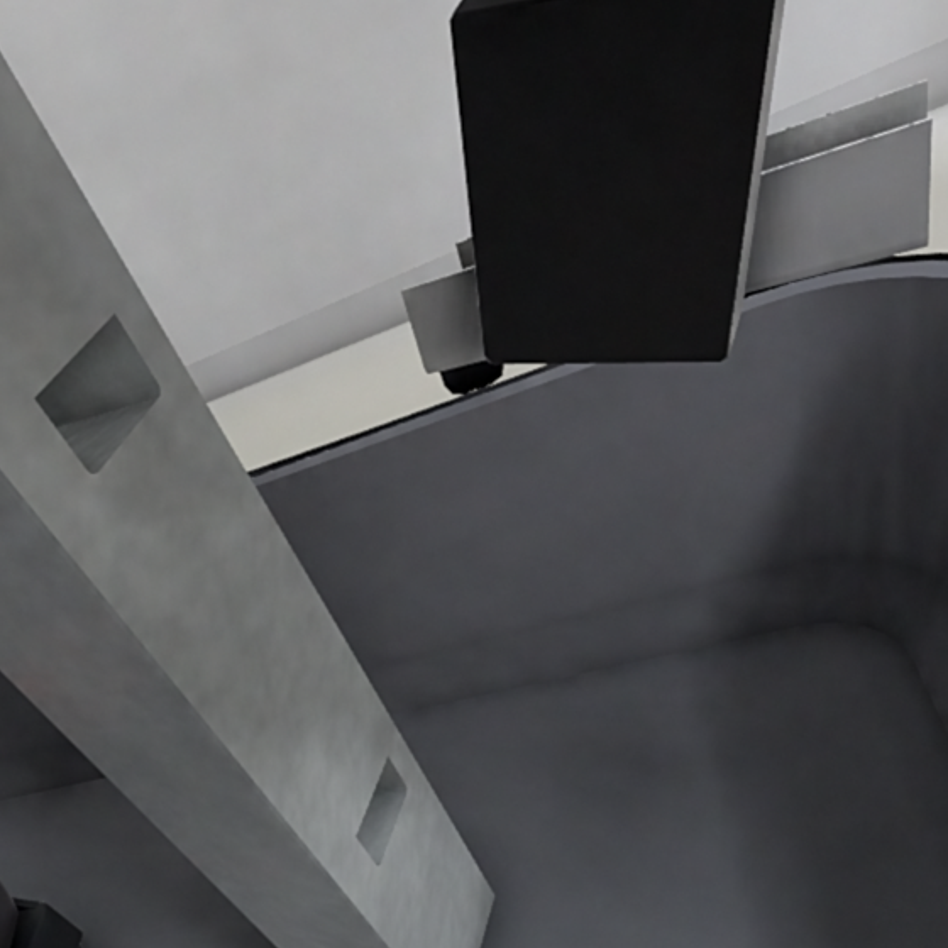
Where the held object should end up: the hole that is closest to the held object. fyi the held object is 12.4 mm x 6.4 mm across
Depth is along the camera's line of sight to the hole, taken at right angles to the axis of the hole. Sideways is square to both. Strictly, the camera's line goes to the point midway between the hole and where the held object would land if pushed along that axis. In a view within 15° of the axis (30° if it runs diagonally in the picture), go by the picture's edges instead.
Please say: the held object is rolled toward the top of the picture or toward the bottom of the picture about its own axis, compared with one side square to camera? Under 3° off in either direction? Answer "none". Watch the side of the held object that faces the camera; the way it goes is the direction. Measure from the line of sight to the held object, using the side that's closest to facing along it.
down

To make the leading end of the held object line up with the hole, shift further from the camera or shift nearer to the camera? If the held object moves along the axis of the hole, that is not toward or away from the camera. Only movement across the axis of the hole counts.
nearer

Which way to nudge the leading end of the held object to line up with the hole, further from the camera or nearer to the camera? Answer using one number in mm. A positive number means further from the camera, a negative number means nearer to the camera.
-6.9

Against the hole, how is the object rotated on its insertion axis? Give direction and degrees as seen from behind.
Clockwise 10°

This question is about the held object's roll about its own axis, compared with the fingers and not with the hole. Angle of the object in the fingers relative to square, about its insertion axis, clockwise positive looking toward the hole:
+8°

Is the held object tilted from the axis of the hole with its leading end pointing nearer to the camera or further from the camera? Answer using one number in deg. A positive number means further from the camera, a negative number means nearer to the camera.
1
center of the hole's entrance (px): (104, 394)
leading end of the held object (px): (442, 307)
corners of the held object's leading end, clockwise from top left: (400, 291), (457, 241), (477, 321), (426, 377)
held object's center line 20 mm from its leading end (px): (712, 225)
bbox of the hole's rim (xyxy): [33, 313, 163, 478]
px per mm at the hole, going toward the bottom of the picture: 11.8
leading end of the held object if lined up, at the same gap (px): (402, 300)
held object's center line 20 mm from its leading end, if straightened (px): (713, 226)
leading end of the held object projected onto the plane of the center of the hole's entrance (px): (155, 394)
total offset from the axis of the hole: 7.0 mm
